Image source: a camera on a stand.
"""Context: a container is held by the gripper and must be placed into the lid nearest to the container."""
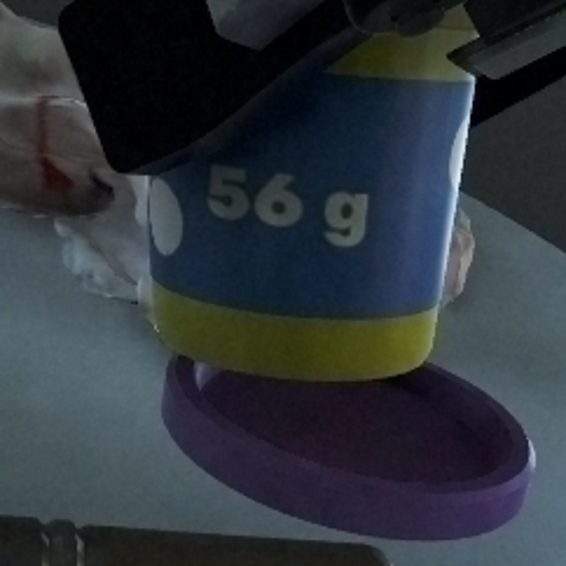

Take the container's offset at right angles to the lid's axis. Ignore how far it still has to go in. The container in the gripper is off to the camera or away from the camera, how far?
Away from the camera, 3.4 mm.
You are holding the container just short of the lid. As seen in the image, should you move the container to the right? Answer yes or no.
Yes
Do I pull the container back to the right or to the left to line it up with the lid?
right
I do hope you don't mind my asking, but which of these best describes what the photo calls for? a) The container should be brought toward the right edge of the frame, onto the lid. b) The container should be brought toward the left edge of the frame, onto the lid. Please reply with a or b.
a
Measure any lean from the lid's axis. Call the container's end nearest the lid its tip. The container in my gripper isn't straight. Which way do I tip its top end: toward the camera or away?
Toward the camera.
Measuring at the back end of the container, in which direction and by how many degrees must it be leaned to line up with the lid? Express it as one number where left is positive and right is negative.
-9°
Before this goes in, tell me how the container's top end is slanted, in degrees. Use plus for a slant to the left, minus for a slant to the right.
+9°
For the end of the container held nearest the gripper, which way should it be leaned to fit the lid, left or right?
right
